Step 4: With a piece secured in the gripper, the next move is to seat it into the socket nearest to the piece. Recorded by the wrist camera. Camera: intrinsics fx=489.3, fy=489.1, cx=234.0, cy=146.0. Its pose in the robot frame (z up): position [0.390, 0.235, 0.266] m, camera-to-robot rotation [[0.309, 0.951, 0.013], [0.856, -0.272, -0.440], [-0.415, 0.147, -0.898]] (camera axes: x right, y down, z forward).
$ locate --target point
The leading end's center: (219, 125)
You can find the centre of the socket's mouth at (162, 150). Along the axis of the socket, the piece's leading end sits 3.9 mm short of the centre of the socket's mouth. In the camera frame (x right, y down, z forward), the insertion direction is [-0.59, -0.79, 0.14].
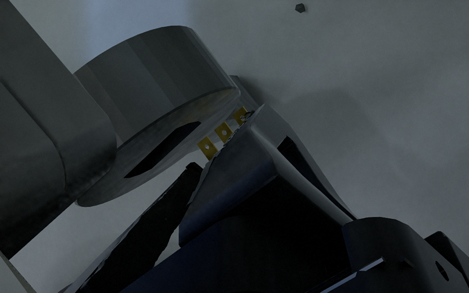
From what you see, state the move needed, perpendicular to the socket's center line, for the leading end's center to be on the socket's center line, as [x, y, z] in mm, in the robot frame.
[5.7, -15.1, 11.1]
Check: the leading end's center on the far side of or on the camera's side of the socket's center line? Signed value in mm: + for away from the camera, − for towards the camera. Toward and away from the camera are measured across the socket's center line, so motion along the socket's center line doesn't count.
2
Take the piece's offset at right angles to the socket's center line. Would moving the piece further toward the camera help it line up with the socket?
Yes
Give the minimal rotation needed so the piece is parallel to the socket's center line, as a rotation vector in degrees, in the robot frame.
[1, -4, 2]
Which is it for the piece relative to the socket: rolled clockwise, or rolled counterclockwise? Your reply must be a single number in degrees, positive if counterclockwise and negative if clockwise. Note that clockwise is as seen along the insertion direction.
-2
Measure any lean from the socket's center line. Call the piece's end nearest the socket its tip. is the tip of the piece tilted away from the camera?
no
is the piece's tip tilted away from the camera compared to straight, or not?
no
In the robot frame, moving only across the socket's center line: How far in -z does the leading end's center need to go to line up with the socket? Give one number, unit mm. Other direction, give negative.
-11
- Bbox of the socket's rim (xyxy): [123, 121, 201, 178]
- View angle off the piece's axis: 83°
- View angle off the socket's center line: 77°
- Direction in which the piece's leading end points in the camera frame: [-0.59, -0.80, 0.06]
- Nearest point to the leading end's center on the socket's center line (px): (169, 160)
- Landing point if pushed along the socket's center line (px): (212, 116)
